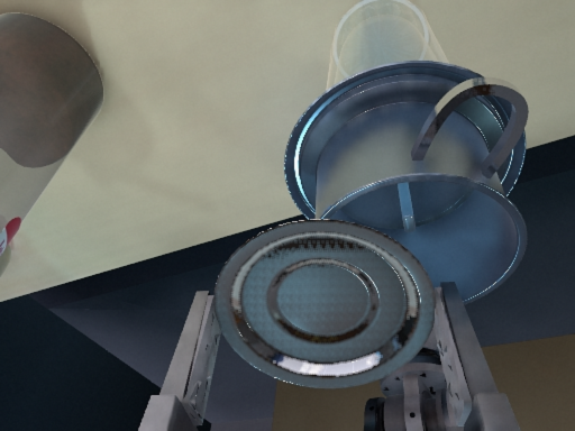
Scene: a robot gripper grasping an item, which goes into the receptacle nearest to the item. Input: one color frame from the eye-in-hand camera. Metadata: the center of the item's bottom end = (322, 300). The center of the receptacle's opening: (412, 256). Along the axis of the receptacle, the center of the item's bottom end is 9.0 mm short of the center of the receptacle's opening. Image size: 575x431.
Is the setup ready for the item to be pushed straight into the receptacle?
No. Swing the item's rear end 2° to the left and 14° away from the viewer, pivoting on its leading end. Shift the item 31 mm to the right and 11 mm toward the viewer. Then push it straight in.
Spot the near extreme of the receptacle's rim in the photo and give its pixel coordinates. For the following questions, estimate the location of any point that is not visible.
(416, 181)
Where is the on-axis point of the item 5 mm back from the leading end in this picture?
(322, 309)
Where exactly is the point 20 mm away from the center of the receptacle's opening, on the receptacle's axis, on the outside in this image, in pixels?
(419, 306)
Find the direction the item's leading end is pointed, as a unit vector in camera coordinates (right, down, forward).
[0.09, -0.49, 0.87]
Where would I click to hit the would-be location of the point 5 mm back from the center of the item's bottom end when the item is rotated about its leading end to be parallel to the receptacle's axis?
(322, 312)
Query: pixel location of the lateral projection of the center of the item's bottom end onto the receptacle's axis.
(415, 277)
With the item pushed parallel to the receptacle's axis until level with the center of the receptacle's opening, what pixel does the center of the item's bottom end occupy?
(323, 279)
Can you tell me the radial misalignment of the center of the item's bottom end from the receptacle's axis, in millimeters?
33 mm
